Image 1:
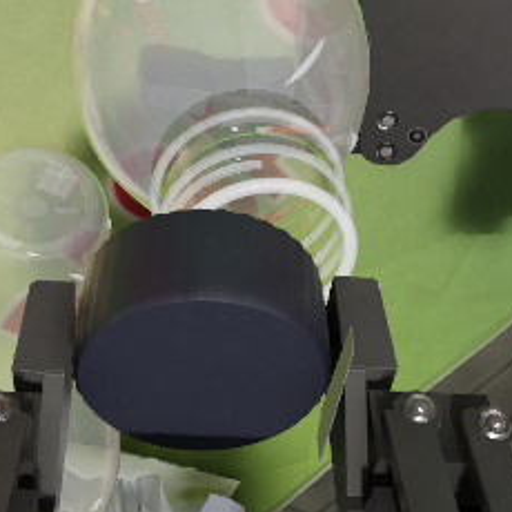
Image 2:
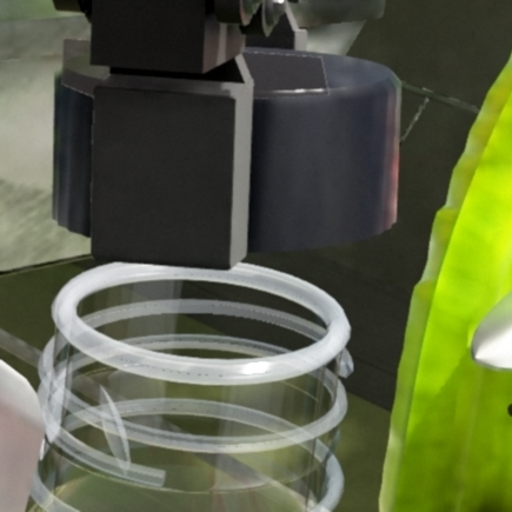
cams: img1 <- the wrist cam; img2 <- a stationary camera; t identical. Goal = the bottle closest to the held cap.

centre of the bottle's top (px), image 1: (262, 263)
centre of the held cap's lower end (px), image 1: (201, 297)
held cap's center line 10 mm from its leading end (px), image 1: (201, 344)
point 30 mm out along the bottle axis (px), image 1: (289, 391)
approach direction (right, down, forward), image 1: [-0.06, -0.68, 0.73]
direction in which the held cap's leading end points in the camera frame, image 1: [0.02, -0.76, 0.65]
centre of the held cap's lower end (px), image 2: (227, 214)
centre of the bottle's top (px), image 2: (204, 306)
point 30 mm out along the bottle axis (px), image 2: (234, 53)
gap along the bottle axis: 8 mm
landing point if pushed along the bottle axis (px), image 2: (219, 273)
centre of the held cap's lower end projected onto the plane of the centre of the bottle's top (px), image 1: (197, 268)
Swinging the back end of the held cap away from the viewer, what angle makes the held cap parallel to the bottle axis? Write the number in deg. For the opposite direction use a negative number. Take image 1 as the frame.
-4.9
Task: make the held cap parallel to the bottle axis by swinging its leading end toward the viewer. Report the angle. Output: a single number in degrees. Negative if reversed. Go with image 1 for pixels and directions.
-4.9
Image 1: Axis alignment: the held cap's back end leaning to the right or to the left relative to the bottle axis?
left
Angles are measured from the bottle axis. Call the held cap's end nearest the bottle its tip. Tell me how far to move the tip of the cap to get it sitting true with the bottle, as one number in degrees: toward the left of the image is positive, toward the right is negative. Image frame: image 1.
6.0°
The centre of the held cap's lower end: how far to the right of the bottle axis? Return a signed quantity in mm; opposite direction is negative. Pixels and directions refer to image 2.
1
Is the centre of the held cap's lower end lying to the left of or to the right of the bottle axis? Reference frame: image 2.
right
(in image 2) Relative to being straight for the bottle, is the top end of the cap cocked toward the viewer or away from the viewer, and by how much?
Away from the viewer, 6.0°
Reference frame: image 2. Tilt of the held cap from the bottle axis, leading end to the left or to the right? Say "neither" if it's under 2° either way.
right
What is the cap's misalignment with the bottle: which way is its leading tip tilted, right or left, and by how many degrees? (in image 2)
Right, 4.9 degrees
